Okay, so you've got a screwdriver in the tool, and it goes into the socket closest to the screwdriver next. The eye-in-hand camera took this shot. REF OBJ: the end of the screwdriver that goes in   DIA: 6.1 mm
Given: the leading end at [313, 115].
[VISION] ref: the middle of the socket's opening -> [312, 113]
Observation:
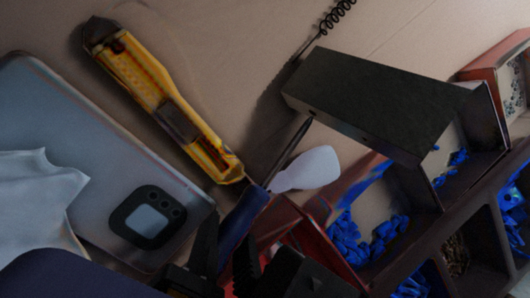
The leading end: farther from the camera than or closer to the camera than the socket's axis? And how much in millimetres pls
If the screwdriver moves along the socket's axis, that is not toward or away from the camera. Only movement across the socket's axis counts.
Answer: Hard to tell from this view: somewhere between 8.0 mm closer and 3.0 mm farther. A closer look or another angle would help.
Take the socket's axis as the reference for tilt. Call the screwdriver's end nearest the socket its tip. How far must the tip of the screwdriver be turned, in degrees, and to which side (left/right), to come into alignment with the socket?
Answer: 3 degrees, right
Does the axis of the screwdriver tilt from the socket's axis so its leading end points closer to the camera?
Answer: no
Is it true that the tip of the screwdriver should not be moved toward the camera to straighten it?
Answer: No
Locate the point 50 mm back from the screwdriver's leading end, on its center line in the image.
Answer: [276, 167]
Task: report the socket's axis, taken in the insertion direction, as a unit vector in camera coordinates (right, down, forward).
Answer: [0.62, -0.79, 0.06]
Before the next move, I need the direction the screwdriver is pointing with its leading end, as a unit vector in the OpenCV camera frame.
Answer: [0.58, -0.79, 0.19]
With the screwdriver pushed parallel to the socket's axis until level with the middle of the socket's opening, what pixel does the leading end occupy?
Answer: [314, 113]
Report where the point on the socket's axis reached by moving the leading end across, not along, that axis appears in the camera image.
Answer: [310, 115]
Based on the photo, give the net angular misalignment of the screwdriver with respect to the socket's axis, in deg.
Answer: 8 deg
